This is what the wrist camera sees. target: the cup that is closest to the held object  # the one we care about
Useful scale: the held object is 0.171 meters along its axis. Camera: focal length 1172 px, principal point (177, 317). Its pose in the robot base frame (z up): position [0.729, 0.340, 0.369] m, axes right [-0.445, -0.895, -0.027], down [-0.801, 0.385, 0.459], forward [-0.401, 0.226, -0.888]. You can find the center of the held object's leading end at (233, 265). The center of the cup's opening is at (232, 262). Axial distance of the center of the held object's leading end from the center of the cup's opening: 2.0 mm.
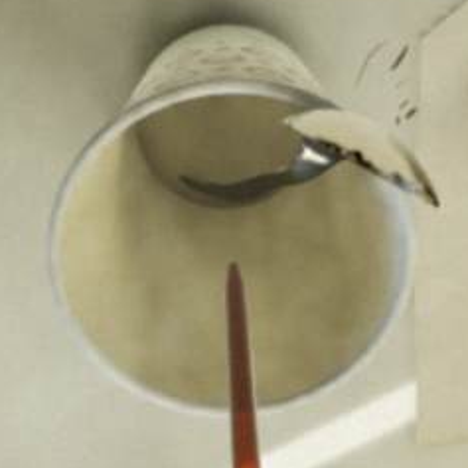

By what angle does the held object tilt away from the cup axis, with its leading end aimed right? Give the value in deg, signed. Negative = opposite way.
-1
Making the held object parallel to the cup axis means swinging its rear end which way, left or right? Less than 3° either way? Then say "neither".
neither
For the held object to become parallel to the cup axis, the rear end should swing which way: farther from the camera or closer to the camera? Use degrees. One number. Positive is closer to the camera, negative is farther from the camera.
4
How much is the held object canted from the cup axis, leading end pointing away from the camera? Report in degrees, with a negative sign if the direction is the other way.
-4
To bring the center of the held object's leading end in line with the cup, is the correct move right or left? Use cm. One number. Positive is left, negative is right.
0.02
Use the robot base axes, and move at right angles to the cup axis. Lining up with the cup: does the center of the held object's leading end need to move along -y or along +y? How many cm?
+y, 0.03 cm
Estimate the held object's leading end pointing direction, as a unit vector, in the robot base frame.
[0.06, -0.01, -1.00]
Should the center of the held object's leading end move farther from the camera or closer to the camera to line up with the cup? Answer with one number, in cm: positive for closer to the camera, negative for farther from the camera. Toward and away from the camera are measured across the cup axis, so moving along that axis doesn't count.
-0.01
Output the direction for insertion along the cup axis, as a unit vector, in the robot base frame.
[0.00, 0.00, -1.00]
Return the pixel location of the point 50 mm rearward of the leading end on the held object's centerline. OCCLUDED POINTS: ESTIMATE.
(240, 383)
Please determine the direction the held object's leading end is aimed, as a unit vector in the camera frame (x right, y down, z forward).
[0.01, -0.51, 0.86]
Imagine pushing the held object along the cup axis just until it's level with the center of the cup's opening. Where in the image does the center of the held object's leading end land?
(233, 261)
